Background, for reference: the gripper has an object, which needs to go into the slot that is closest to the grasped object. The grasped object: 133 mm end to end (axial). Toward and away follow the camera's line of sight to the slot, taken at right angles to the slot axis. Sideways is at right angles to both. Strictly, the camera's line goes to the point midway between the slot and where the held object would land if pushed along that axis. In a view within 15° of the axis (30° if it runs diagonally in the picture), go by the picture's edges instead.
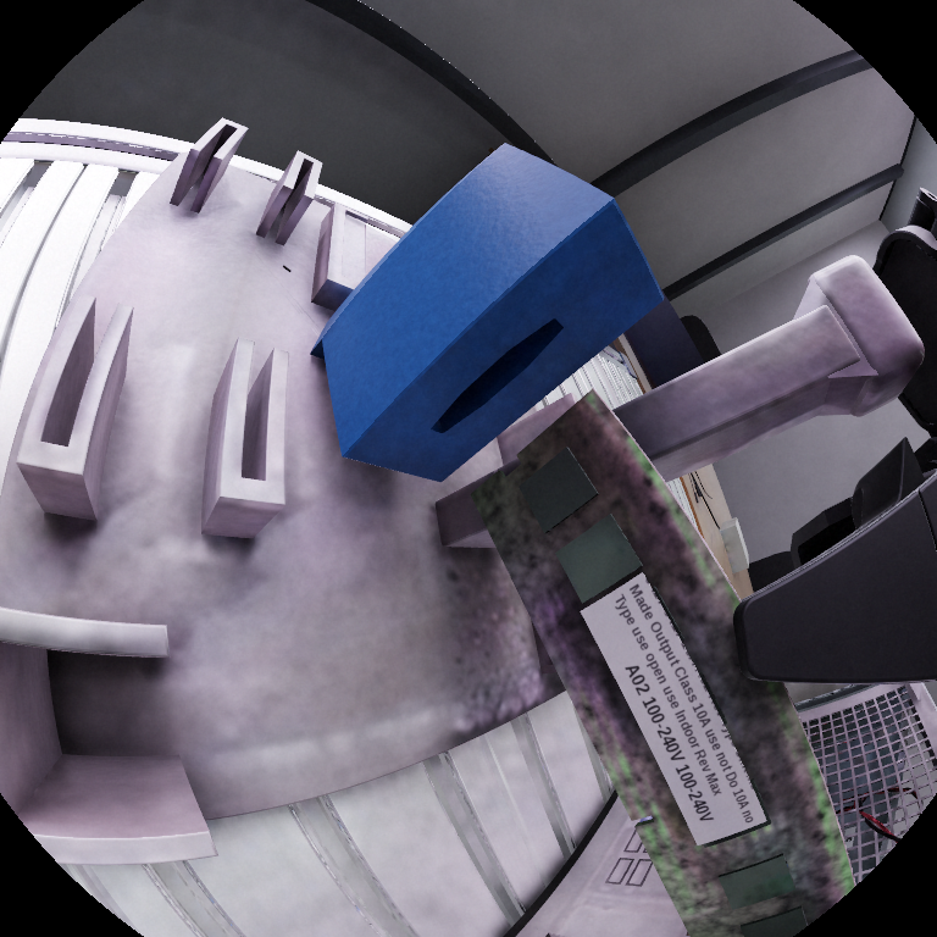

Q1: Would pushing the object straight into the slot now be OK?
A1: No. Tilt the object's back end 3° to the left, pivoting on its leading end. Then slide it straight in.
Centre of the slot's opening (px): [494, 379]
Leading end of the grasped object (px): [530, 444]
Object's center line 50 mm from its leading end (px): [672, 694]
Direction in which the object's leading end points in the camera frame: [-0.38, -0.77, 0.51]
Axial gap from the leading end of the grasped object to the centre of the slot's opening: 17.5 mm
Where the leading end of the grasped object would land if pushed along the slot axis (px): [494, 380]
